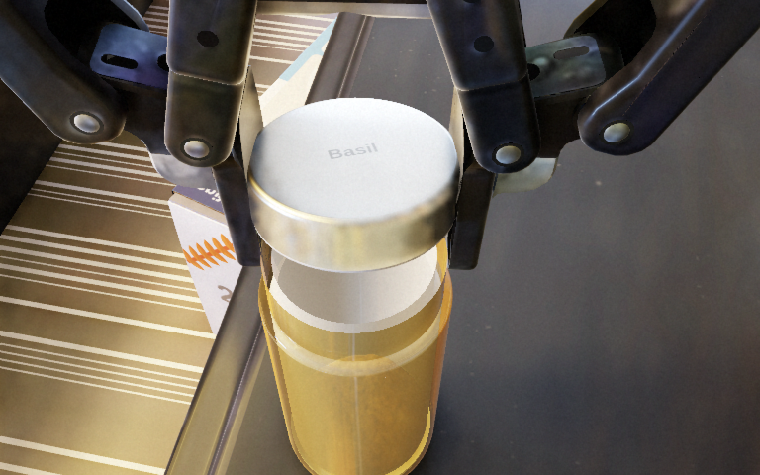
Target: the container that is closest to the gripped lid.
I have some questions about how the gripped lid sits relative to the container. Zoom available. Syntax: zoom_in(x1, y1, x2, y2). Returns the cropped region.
zoom_in(170, 40, 590, 460)
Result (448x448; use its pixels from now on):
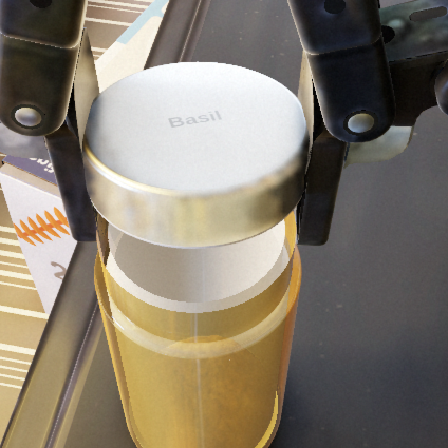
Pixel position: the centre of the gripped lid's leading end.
(196,173)
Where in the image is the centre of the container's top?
(197,259)
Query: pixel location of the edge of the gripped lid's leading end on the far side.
(194,110)
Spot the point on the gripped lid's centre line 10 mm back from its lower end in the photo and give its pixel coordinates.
(195,133)
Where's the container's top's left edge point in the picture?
(96,263)
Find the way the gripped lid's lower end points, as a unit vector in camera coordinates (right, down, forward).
[0.00, 0.75, 0.67]
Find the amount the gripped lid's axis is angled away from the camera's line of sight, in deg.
51°
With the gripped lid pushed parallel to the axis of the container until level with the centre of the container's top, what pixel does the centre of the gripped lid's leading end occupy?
(198,215)
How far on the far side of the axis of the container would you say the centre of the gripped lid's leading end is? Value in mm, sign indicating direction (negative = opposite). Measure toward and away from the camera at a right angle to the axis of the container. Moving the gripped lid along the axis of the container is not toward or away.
11
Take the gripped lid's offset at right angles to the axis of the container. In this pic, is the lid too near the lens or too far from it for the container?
Too far
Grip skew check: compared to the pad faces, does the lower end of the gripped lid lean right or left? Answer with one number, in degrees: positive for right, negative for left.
1
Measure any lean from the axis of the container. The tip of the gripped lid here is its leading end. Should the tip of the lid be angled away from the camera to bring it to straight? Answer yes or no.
yes
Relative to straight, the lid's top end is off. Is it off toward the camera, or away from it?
away
